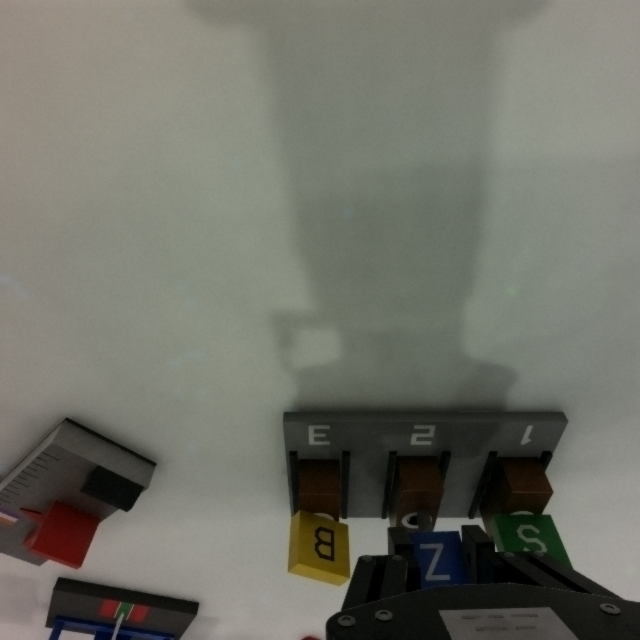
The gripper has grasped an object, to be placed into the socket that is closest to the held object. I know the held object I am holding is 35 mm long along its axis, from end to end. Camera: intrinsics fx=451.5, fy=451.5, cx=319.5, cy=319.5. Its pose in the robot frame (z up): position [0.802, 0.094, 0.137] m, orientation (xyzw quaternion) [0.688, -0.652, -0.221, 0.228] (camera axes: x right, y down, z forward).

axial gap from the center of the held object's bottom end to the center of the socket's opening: 1 mm
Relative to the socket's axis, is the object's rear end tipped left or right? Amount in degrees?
right, 1 deg
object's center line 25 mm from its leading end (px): (433, 570)
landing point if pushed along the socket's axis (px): (421, 509)
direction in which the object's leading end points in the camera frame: [-0.02, -0.66, 0.75]
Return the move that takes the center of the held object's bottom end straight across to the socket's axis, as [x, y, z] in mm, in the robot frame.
[-9.7, 0.5, 0.0]
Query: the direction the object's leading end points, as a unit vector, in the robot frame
[0.08, 0.03, -1.00]
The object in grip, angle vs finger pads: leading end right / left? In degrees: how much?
0 deg
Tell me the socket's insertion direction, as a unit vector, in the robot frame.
[0.00, 0.00, -1.00]
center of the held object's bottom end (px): (422, 510)
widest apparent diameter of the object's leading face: 12 px
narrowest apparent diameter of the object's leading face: 5 px
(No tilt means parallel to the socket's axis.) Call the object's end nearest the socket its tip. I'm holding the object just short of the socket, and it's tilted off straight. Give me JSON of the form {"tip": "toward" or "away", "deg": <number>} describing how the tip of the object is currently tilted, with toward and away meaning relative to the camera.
{"tip": "toward", "deg": 5}
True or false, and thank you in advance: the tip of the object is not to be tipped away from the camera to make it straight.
False
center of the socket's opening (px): (416, 520)
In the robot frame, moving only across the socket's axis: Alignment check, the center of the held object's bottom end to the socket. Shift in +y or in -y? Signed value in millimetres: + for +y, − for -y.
0
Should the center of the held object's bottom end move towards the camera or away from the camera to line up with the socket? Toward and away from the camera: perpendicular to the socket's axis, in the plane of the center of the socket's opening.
away
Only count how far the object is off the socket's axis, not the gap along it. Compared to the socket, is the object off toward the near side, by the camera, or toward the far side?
Toward the near side, 9 mm.
